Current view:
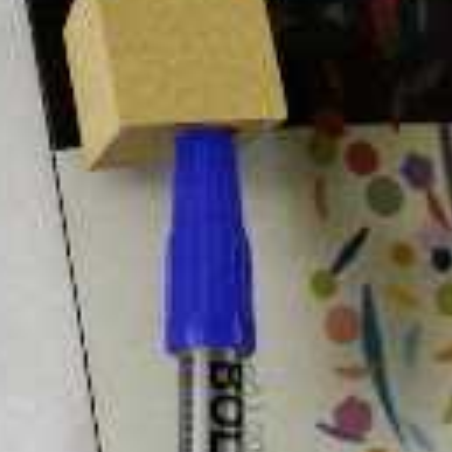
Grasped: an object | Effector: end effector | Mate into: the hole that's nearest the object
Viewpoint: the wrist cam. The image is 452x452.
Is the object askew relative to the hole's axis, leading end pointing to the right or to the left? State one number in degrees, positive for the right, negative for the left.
6

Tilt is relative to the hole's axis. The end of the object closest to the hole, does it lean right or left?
It leans right.

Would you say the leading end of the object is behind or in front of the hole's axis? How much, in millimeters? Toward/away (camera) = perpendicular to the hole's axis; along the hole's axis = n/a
Unclear from this view: somewhere between 14 mm in front and 2 mm behind. I'd look again from closer, or from another side.

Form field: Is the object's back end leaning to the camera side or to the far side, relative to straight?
The back end leans 13° to the camera side.

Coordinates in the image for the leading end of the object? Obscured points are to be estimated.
(204, 138)

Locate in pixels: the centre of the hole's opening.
(205, 135)

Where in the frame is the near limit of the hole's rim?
(203, 127)

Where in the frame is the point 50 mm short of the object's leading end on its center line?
(210, 353)

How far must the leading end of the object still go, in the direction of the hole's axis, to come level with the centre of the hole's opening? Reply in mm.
2 mm

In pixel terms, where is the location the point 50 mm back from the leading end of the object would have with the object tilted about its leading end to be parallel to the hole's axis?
(236, 354)

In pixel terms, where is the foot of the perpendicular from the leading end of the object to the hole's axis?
(206, 141)

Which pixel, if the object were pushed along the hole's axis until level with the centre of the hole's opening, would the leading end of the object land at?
(203, 131)

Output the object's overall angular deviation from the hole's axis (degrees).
15°
